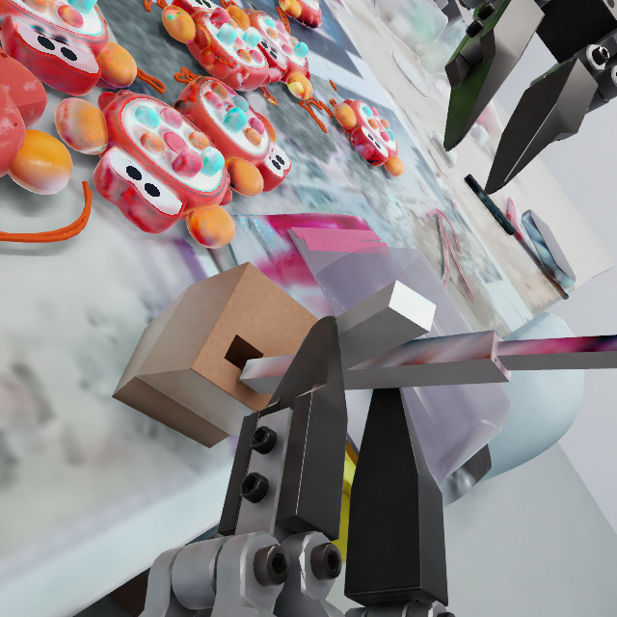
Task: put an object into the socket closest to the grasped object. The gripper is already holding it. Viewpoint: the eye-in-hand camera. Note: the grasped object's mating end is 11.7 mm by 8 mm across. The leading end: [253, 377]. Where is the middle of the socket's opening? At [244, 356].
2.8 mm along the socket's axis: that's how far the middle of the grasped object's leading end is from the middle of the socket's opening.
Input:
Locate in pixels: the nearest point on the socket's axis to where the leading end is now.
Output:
[248, 355]

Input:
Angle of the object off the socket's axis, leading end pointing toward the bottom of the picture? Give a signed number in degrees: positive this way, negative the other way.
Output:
-1.1

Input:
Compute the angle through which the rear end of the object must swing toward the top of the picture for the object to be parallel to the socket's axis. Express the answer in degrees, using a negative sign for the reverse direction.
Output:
1.1

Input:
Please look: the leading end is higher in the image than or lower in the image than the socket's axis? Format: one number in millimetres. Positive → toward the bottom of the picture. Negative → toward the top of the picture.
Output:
8

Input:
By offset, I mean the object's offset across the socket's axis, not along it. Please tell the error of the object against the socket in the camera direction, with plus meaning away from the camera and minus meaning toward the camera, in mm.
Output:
+1 mm

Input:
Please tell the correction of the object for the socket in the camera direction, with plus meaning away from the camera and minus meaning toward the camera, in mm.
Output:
-1 mm

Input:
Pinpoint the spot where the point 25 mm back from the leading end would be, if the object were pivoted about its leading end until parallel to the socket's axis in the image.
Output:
[296, 373]

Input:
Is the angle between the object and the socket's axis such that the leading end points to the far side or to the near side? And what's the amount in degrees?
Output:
8.2 degrees to the near side

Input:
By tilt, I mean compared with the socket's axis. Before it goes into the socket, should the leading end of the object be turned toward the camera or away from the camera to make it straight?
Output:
away

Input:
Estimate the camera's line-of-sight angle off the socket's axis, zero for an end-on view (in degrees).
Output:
32.3

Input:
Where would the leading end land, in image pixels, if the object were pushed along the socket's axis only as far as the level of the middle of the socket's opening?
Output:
[249, 377]
